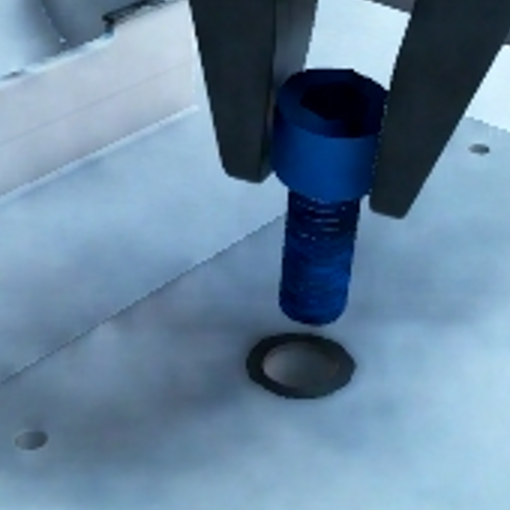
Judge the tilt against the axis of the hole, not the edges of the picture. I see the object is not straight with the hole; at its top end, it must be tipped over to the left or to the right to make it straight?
It must be tipped to the left.
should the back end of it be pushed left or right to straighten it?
left
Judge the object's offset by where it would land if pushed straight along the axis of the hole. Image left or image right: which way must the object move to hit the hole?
Image left
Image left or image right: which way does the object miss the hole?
Image right
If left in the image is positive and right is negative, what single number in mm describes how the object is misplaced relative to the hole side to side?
-1 mm
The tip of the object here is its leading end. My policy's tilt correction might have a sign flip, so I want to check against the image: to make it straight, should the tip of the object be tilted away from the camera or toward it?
The tip should be tilted toward the camera.
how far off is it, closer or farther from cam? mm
farther, 4 mm
